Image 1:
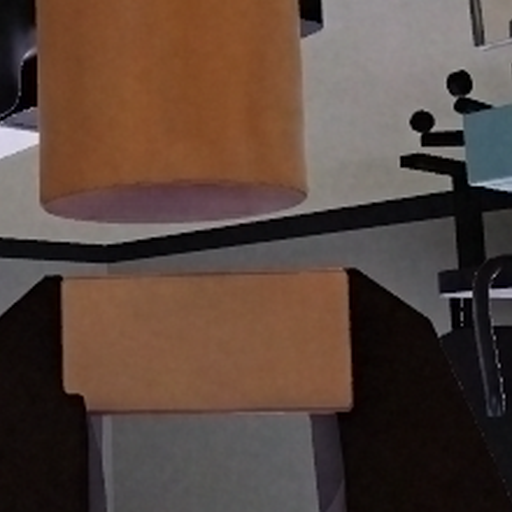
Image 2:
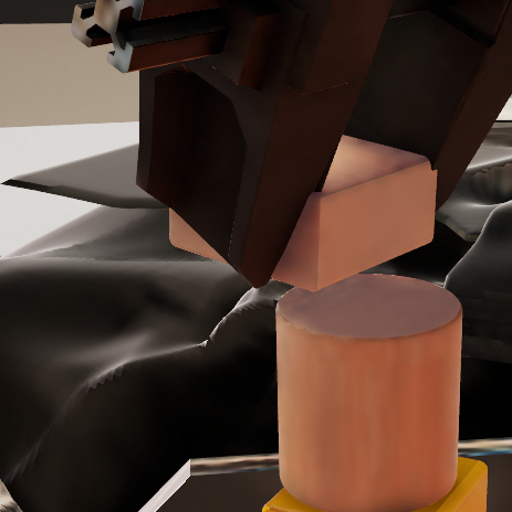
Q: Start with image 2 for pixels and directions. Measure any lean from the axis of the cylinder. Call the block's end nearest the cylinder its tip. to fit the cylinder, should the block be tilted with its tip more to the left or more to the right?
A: right
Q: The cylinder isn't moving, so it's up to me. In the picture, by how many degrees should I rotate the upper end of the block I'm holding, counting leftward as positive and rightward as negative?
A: 2°
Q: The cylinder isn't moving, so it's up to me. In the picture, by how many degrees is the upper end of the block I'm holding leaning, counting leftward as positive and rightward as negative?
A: -2°
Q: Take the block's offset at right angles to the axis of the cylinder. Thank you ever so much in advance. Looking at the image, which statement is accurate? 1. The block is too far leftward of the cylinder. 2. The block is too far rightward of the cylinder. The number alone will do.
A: 1
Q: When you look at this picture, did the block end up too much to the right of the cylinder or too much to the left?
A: left
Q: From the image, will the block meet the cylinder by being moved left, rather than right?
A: No
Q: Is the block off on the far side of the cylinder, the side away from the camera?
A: Yes
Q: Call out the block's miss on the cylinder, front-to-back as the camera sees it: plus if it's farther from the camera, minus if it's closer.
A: +4.5 mm
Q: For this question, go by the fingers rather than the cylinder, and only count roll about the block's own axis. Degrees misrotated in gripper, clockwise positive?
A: -2°
